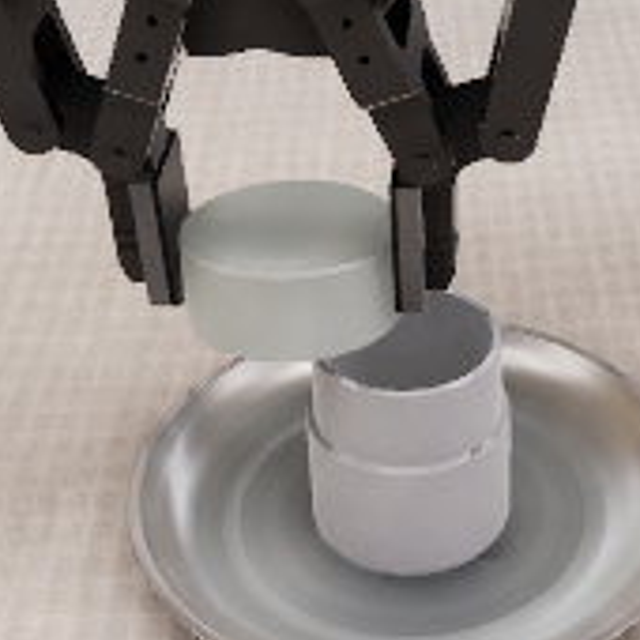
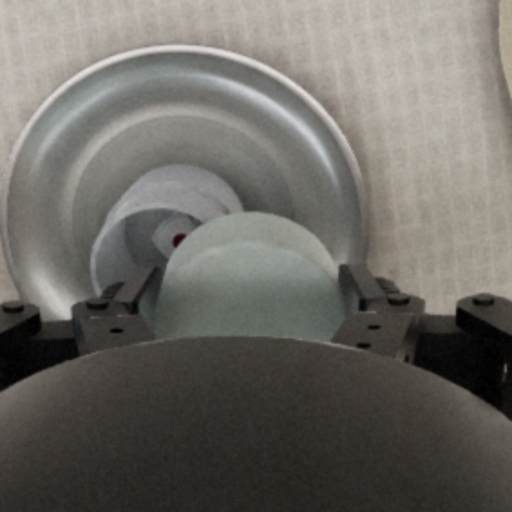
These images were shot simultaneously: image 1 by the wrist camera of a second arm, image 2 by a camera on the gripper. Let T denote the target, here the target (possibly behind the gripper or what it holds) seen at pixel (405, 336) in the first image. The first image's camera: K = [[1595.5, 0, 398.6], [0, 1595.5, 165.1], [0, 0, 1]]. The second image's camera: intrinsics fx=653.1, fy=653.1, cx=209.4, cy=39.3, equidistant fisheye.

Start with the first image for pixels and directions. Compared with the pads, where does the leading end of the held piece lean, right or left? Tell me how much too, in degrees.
0°
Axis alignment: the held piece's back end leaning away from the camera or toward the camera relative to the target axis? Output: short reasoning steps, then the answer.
If it were straight, the held piece would be seen about 55° from end-on
It's seen about 62° from end-on
Its back end leans 62 - 55 = 7° away from the camera, so its leading end points toward the camera
Answer: Away
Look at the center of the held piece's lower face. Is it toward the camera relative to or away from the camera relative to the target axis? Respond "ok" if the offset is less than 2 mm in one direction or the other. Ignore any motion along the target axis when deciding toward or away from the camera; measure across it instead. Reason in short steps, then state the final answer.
The first image: leading end at (295, 307), target at (405, 336)
The second image: leading end at (250, 291), target at (162, 273)
Let g be the gap along the axis, d the offset away from the first image's camera, and s the offset to the right in the first image
s ≈ -25.6 mm
In the first image it looks 7.7 mm out along the axis: 0.81 g + 0.59 d + 0.02 s = 7.7
In the second image it looks 26.2 mm across the axis (right is positive): 0.54 d - 0.84 s = 26.2
Solving: g = 3.8 mm, d = 8.7 mm
Answer: Away
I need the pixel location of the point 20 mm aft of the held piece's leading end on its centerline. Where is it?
(290, 231)
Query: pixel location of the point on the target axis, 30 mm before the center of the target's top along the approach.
(401, 227)
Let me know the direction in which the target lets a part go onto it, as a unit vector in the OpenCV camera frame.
[0.03, 0.87, 0.50]
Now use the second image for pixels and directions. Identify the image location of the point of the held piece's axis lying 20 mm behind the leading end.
(250, 325)
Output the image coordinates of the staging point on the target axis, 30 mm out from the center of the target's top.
(145, 311)
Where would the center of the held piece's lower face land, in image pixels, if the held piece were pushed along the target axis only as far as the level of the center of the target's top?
(250, 286)
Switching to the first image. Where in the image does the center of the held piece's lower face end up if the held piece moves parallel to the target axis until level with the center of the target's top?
(296, 321)
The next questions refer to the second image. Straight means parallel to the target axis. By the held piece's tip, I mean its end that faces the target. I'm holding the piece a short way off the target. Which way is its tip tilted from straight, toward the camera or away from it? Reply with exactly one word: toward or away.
toward
